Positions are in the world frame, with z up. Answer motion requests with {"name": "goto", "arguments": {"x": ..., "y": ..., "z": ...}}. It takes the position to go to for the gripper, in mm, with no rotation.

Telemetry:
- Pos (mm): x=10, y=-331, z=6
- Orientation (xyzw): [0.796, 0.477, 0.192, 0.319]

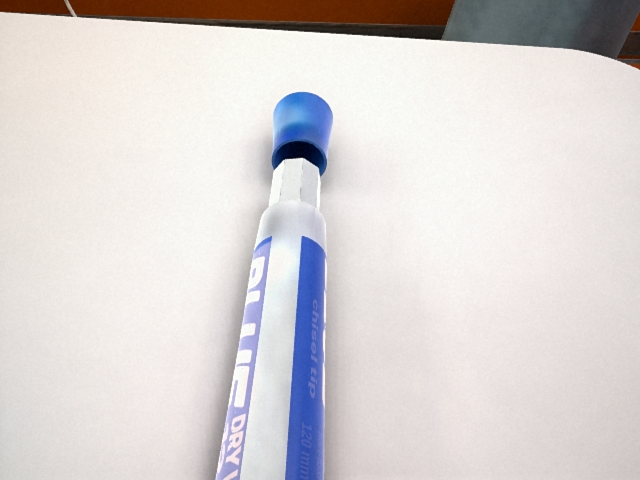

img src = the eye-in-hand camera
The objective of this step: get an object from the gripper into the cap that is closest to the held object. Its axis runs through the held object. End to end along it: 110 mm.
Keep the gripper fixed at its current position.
{"name": "goto", "arguments": {"x": 10, "y": -331, "z": 6}}
